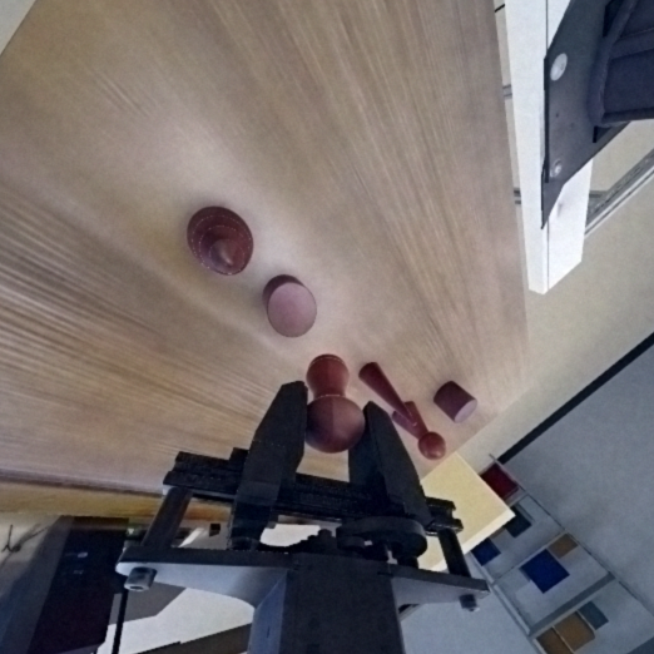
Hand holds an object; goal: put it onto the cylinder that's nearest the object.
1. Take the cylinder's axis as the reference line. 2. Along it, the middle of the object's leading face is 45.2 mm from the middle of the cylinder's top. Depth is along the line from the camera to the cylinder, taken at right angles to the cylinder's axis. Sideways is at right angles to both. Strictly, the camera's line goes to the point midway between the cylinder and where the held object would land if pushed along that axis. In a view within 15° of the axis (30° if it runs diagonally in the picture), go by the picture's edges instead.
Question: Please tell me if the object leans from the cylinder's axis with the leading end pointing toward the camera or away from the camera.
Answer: away
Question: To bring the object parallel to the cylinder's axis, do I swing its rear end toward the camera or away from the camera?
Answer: away
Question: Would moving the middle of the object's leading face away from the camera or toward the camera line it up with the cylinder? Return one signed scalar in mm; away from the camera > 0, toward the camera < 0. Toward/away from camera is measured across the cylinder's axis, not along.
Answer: -20.1
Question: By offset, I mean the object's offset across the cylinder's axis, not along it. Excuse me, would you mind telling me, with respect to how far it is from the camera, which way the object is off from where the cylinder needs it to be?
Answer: Too far from the camera
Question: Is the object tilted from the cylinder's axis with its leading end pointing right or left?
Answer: right
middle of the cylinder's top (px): [292, 312]
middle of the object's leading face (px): [327, 370]
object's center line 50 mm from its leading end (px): [333, 430]
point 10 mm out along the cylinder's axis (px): [297, 318]
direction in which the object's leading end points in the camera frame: [-0.07, -0.48, 0.88]
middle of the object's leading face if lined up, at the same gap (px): [316, 345]
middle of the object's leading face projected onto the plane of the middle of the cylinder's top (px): [303, 334]
